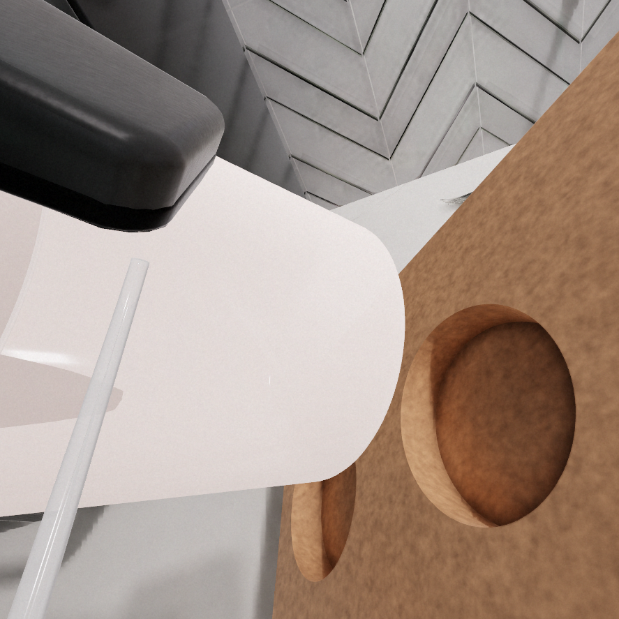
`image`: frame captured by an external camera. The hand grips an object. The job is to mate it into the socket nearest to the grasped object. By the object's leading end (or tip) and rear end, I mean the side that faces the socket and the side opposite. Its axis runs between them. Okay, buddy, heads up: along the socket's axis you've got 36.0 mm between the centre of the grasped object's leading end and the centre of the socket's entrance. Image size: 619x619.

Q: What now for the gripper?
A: Swing the object's rear end 7° toward the top of the picture and 8° to the far side, pivoting on its leading end. Shift the object 2 mm toward the bottom of the picture. Then slide it straight in.
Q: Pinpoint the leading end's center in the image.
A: (329, 344)
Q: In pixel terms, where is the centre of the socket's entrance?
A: (465, 401)
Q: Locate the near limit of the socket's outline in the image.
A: (573, 438)
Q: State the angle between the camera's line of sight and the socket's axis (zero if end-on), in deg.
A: 44°
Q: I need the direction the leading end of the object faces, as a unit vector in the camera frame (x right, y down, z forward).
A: [0.82, 0.24, 0.51]
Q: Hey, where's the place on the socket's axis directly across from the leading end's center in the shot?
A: (325, 355)
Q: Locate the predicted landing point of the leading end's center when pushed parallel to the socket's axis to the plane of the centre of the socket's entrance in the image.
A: (467, 391)
